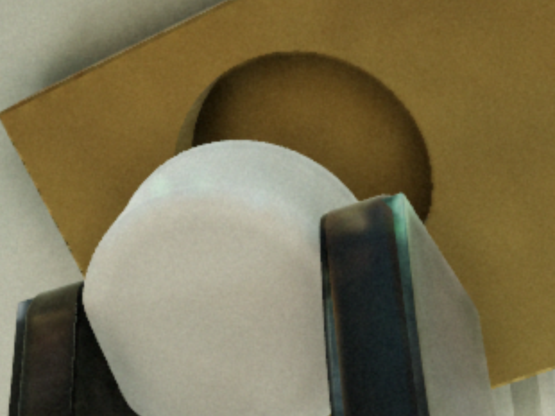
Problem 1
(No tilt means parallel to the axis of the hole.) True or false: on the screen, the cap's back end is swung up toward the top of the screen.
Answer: False
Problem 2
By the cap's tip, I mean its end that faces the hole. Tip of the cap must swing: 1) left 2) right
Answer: 2
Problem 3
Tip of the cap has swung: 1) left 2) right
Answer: 1
